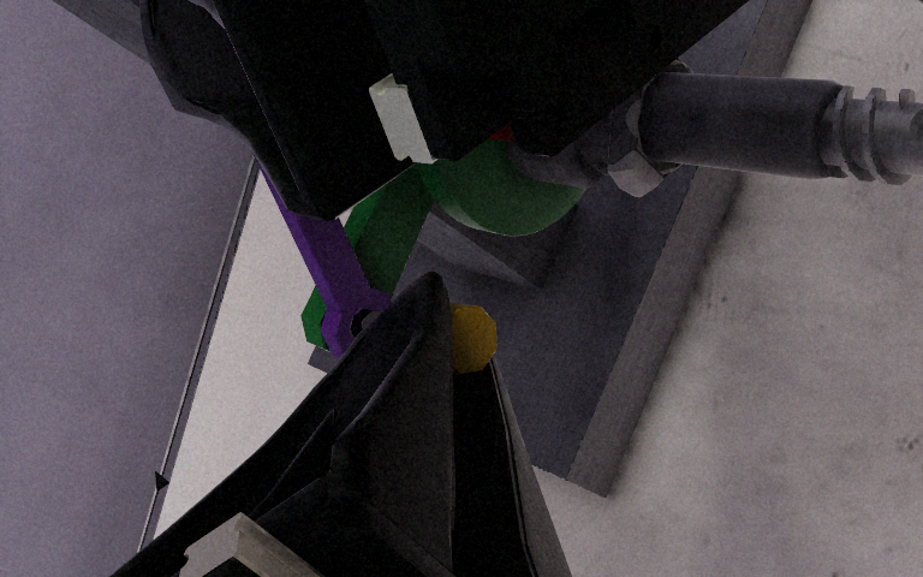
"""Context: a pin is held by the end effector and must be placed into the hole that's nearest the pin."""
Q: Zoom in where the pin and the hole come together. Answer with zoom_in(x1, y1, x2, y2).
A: zoom_in(280, 260, 410, 390)
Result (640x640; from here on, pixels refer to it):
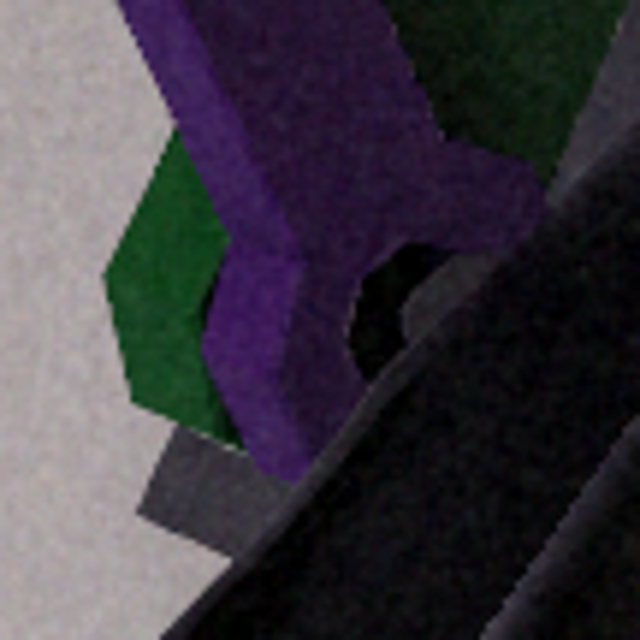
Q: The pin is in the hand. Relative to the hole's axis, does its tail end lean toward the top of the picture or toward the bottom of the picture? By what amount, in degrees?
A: 5° up
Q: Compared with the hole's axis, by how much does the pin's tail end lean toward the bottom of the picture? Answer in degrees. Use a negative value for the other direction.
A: -5
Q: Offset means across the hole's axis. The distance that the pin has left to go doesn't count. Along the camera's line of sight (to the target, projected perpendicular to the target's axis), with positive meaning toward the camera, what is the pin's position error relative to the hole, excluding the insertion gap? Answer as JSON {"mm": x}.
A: {"mm": 4.1}
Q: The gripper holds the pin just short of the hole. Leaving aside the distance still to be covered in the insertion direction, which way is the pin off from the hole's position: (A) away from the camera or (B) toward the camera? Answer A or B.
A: B
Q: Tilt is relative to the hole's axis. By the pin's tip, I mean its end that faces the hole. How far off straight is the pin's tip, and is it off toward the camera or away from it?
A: 13°, away from the camera
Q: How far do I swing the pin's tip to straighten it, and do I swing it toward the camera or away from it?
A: 13°, toward the camera
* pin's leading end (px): [424, 317]
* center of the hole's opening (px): [430, 327]
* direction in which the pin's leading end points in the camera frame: [-0.56, -0.04, 0.83]
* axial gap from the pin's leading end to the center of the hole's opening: 4.0 mm
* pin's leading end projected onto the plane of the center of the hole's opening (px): [372, 299]
